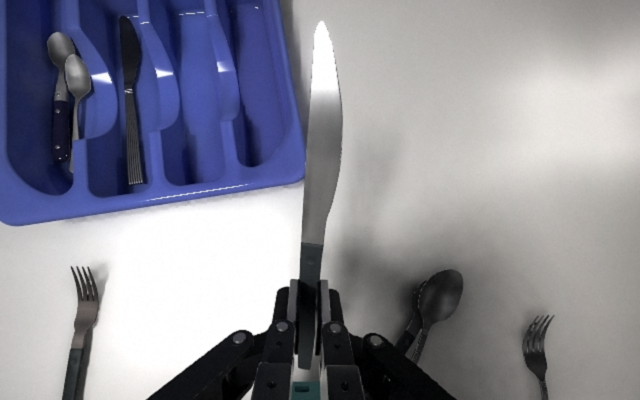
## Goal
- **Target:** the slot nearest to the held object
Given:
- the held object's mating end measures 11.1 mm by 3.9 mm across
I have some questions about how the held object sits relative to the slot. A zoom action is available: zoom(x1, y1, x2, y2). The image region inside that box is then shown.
zoom(270, 300, 370, 400)
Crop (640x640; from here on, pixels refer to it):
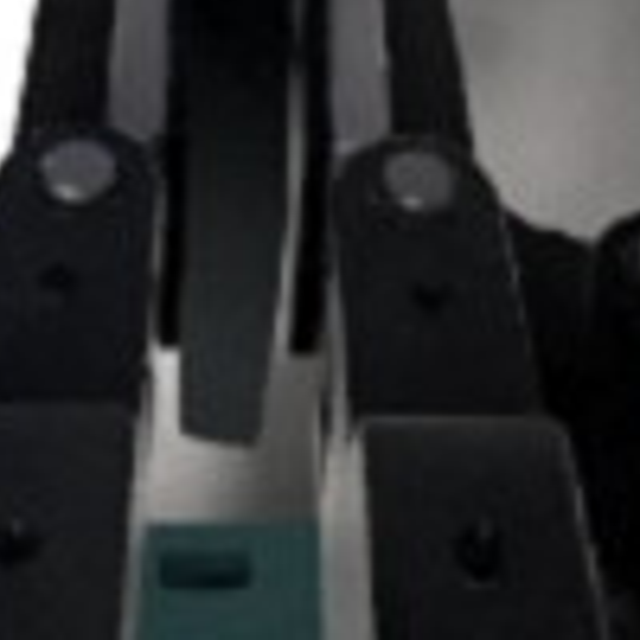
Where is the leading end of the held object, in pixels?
(219, 435)
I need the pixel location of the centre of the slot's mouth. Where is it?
(205, 571)
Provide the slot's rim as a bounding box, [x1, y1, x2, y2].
[158, 551, 251, 591]
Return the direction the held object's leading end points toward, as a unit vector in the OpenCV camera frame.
[-0.07, 0.91, 0.40]
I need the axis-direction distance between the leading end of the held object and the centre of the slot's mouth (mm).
30
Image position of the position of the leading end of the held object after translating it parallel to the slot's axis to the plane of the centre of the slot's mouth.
(210, 578)
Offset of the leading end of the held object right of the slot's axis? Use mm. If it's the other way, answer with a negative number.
1
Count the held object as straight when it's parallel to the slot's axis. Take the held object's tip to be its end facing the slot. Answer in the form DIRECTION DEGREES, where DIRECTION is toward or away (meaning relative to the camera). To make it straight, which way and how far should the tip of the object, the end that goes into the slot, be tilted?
away 2
